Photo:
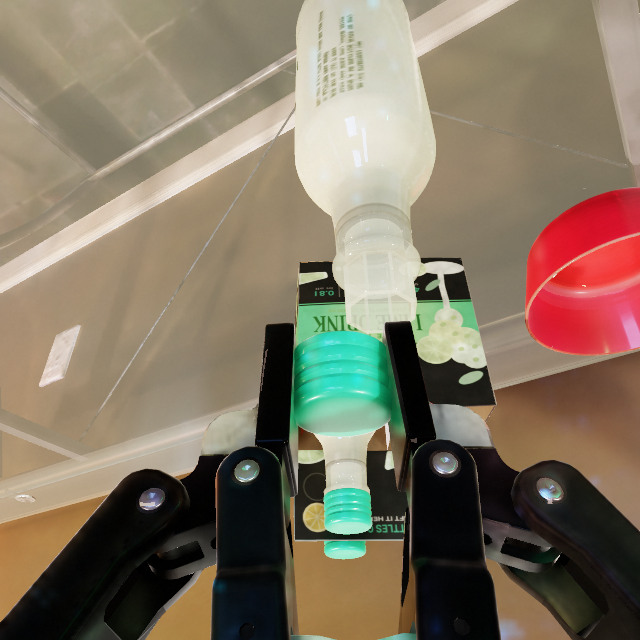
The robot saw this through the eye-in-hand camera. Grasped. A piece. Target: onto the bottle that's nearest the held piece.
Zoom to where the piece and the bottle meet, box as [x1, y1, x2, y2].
[140, 210, 430, 500]
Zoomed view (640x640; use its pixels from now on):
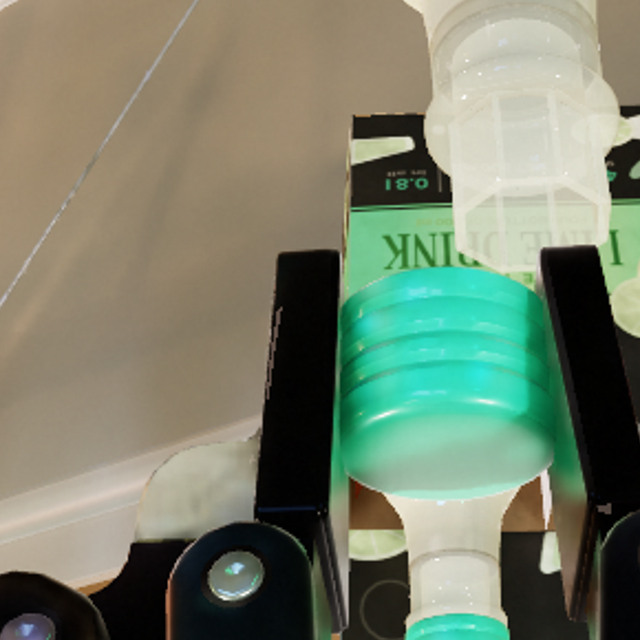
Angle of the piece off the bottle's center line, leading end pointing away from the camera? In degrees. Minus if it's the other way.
-1.4
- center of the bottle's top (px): [531, 226]
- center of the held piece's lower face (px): [441, 323]
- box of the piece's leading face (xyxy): [332, 261, 550, 376]
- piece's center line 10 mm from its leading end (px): [444, 398]
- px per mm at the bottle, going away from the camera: 4.9
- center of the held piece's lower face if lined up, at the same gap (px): [539, 313]
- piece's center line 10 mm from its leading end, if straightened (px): [444, 397]
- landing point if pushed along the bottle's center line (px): [438, 236]
